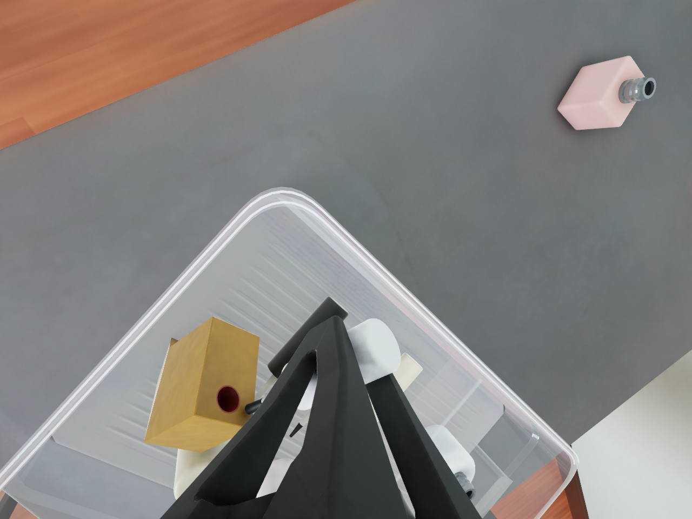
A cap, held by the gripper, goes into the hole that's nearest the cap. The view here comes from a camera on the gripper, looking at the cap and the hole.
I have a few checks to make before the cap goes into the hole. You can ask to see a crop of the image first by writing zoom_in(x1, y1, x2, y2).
zoom_in(190, 360, 290, 460)
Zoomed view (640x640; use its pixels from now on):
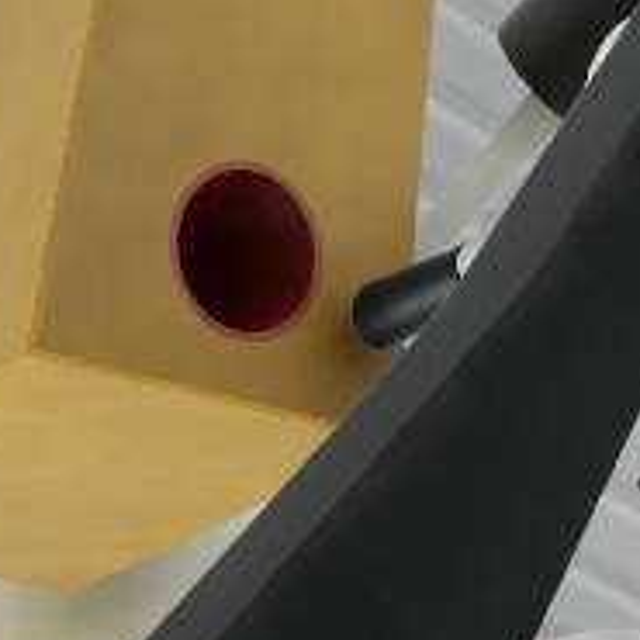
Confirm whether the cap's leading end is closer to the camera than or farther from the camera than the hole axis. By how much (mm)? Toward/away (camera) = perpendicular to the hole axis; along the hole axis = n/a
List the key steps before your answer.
Leading end at [379, 315], hole at [247, 249]
Gap along the axis ≈ 1.8 mm
Pushed straight in, it lands at [362, 324]
Its miss has a component of 78.6 px farther from the camera
Scale that way ≈ 12.92 px/mm
Offset = 78.6 / 12.92 = 6.1 mm
Answer: 6.1 mm farther
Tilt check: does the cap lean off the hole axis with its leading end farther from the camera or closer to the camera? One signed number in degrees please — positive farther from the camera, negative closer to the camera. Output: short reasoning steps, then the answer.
If it were straight, the cap would be seen about 41° from end-on
It's seen about 39° from end-on
Its tail end leans 41 - 39 = 2° closer to the camera, so its leading end points farther from the camera
Answer: 2
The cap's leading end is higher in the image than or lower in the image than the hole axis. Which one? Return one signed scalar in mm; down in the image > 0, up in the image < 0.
7.5
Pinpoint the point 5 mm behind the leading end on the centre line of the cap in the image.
[427, 292]
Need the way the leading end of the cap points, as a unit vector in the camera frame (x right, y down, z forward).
[-0.74, 0.49, 0.46]
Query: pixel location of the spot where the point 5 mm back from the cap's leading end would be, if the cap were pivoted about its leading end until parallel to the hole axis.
[428, 291]
